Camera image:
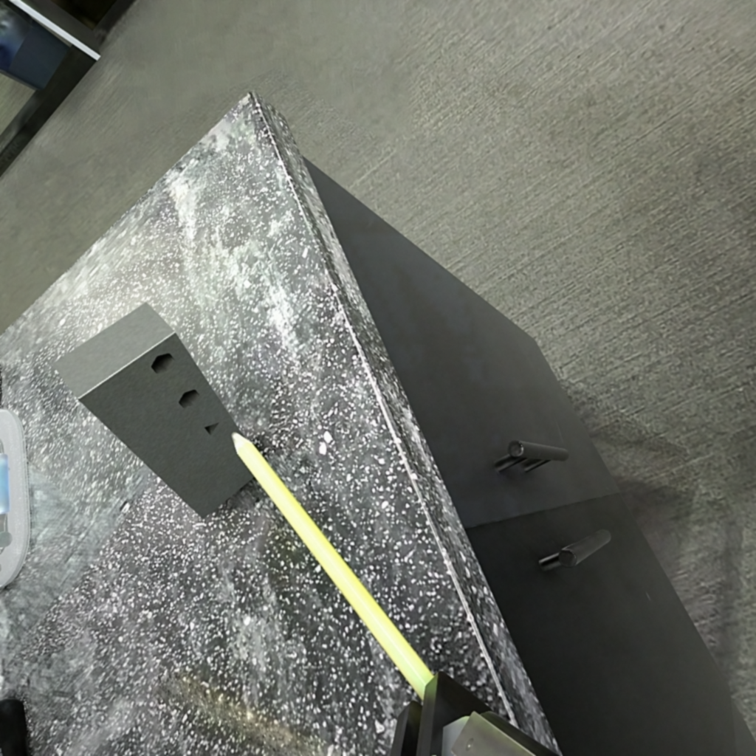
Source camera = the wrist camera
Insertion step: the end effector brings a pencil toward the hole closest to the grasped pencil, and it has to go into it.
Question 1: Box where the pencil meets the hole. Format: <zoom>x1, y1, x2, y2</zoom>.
<zoom>150, 350, 310, 510</zoom>
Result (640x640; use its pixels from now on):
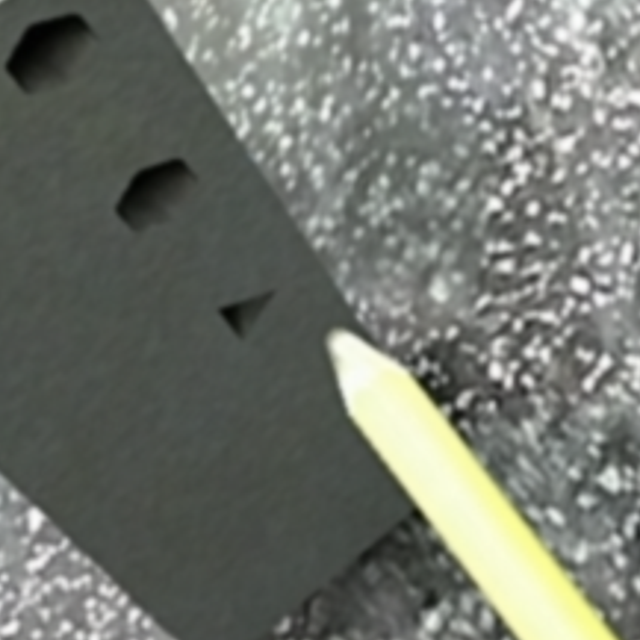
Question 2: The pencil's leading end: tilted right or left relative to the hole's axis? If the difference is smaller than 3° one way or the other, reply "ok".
right
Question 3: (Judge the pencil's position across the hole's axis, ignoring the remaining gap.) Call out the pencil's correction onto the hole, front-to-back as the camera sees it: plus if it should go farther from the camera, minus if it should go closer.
-2 mm
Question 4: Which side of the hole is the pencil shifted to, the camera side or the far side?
The far side, 2 mm.
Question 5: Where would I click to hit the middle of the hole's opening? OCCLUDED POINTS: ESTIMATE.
[157, 195]
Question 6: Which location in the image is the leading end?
[334, 334]
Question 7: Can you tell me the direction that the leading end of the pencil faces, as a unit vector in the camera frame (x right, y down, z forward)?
[-0.62, -0.59, 0.52]
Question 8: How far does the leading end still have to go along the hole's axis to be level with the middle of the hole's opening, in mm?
30 mm
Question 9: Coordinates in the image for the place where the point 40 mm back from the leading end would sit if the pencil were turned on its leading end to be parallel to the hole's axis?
[550, 571]
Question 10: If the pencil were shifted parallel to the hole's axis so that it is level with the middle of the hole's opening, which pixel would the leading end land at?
[194, 180]
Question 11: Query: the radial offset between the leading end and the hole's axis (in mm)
5 mm
